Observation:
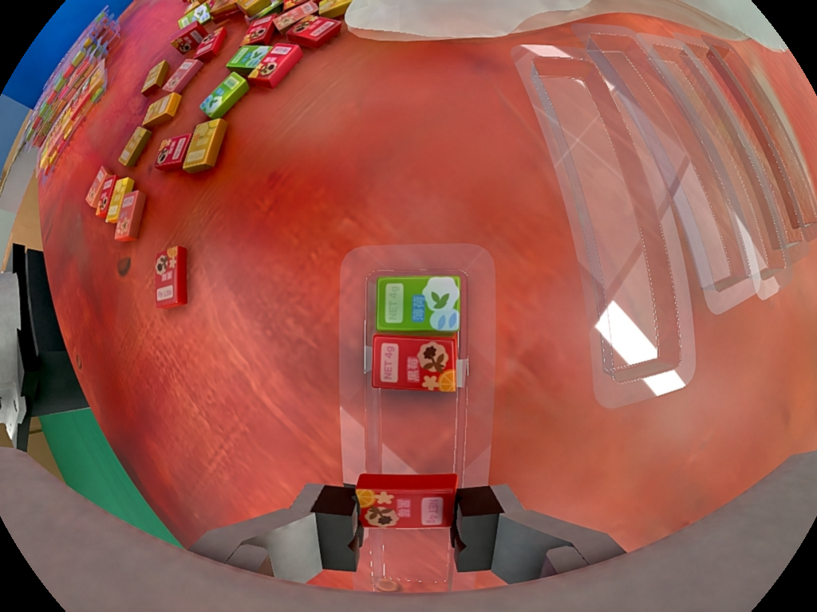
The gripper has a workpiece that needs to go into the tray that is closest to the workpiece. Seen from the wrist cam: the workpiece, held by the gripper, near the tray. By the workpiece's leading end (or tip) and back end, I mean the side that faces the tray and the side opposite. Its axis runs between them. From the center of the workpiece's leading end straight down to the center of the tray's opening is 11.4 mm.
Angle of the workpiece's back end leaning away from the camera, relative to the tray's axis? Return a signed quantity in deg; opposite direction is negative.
14

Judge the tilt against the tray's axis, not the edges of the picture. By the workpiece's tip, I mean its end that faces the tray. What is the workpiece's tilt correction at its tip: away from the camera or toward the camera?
The tip needs 14° away from the camera.
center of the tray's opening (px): [414, 473]
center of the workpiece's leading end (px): [408, 494]
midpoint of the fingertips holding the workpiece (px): [407, 508]
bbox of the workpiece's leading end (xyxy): [358, 471, 459, 512]
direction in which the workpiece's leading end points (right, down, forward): [-0.01, -0.21, 0.98]
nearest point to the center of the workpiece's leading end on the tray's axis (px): [409, 491]
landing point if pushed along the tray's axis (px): [413, 476]
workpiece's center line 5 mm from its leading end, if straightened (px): [406, 503]
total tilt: 18°
